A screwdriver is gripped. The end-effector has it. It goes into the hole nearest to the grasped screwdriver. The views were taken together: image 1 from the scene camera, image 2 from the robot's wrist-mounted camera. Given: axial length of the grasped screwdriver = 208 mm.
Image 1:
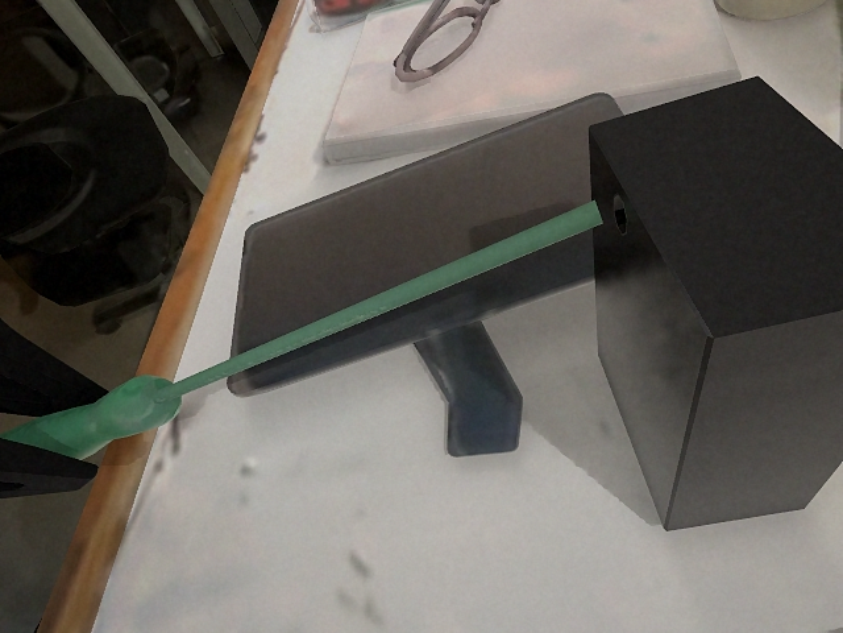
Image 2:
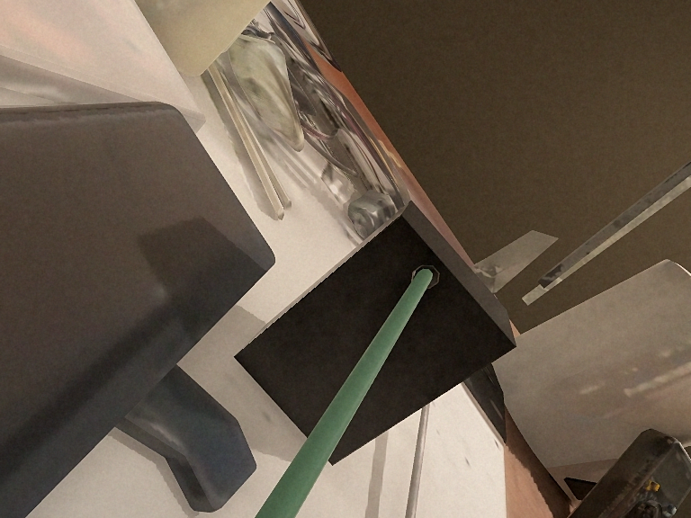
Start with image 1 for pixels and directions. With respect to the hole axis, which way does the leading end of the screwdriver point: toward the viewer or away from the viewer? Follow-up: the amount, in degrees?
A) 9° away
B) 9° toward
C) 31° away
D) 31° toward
B
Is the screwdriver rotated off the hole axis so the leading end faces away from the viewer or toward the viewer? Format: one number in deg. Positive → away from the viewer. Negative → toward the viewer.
-9
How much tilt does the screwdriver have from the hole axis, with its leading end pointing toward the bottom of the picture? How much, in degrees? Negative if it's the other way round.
-8
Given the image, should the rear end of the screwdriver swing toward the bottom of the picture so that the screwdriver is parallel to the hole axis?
No
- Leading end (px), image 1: x=599, y=211
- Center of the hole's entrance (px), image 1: x=620, y=215
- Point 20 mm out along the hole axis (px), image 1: x=519, y=241
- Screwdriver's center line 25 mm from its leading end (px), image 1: x=484, y=259
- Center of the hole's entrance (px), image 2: x=425, y=277
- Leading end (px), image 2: x=424, y=275
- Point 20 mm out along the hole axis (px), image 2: x=420, y=297
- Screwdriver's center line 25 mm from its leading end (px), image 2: x=403, y=310
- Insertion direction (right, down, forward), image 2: [0.23, -0.26, 0.94]
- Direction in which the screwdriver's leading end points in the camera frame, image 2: [0.39, -0.36, 0.85]
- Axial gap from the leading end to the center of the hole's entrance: 4 mm
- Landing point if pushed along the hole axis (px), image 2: x=425, y=272
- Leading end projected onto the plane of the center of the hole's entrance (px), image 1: x=618, y=206
